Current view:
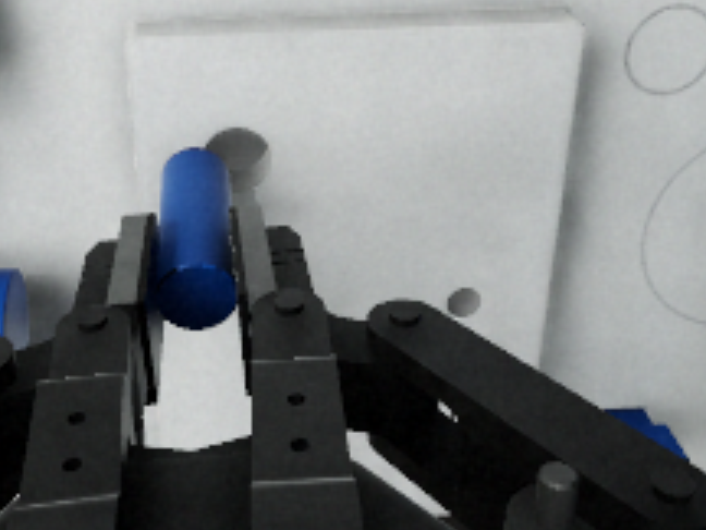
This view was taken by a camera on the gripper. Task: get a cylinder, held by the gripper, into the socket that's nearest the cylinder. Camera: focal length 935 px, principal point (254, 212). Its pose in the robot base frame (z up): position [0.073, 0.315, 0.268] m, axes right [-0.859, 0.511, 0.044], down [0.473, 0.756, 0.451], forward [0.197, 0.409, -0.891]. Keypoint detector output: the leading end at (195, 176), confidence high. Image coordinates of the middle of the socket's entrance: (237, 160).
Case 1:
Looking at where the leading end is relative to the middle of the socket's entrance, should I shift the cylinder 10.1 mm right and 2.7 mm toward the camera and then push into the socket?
No. Swing the cylinder's tail end 4 deg toward the camera, pivoting on its leading end. Then make that move, and push it straight in.
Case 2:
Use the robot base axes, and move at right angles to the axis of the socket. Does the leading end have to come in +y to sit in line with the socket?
Yes
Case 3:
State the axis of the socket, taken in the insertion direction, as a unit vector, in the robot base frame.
[0.00, 0.00, -1.00]
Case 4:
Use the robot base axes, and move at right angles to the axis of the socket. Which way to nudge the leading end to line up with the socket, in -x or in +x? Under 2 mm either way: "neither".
-x
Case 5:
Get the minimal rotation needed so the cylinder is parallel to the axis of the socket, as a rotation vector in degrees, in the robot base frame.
[4, -1, 0]
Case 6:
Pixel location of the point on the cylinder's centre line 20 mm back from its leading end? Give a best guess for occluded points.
(195, 220)
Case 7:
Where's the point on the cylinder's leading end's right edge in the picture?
(229, 175)
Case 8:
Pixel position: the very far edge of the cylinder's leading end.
(196, 205)
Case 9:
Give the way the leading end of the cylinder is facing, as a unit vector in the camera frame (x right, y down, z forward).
[-0.06, -0.52, 0.85]
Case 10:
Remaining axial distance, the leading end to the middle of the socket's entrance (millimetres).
2.9 mm
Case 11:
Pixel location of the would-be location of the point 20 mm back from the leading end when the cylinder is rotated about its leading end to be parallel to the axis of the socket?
(194, 214)
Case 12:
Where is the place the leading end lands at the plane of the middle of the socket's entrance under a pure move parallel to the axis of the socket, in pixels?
(195, 171)
